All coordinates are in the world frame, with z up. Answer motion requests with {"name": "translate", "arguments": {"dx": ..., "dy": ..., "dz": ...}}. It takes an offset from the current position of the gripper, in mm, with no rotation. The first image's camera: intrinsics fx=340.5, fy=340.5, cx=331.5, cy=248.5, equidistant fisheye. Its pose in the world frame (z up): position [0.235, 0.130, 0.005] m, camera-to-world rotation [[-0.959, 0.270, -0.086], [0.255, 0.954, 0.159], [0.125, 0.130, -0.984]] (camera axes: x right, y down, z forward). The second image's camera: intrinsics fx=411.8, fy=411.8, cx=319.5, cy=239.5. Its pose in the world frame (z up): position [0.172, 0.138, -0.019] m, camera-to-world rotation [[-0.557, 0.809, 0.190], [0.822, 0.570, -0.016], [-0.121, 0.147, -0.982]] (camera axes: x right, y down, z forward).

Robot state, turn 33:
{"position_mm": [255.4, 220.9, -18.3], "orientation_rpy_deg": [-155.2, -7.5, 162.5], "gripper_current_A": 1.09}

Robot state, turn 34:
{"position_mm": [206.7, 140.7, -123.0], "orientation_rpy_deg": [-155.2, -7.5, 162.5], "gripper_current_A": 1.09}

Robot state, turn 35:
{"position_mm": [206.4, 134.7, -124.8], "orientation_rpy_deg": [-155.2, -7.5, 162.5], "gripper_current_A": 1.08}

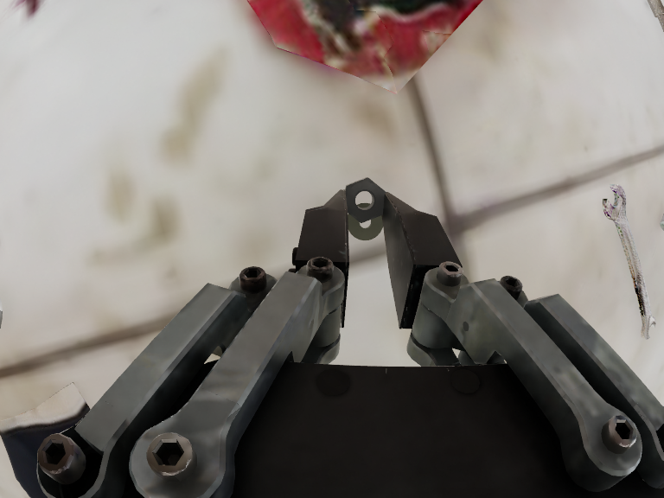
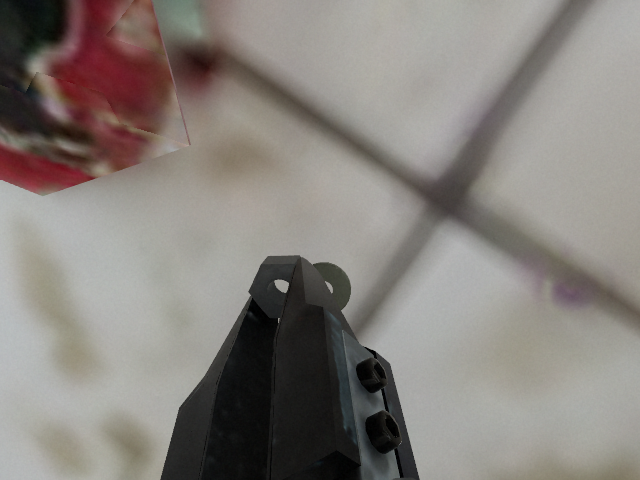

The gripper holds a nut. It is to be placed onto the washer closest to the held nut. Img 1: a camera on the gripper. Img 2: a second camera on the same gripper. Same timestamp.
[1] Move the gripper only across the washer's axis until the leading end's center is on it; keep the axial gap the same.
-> {"name": "translate", "arguments": {"dx": -0.8, "dy": 10.0, "dz": 0.0}}
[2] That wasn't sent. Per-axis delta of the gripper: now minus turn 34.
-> [-0.3, -6.0, -1.8]
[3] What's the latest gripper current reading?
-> 1.08 A
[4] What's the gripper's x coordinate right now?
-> 206.4 mm
